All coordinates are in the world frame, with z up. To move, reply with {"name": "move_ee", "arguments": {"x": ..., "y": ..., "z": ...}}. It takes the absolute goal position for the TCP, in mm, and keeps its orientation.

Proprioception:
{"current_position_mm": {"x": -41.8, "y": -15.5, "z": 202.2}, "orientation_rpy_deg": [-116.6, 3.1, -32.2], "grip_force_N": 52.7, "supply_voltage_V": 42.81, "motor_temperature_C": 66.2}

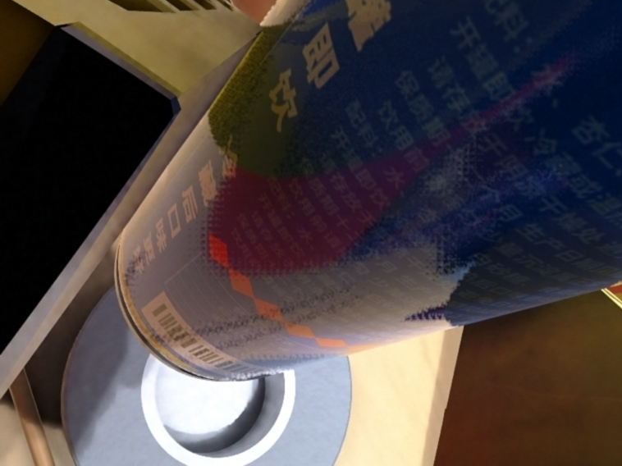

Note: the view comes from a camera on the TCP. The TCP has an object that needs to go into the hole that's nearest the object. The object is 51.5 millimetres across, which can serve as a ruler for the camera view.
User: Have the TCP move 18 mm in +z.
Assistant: {"name": "move_ee", "arguments": {"x": -41.8, "y": -15.5, "z": 220.2}}
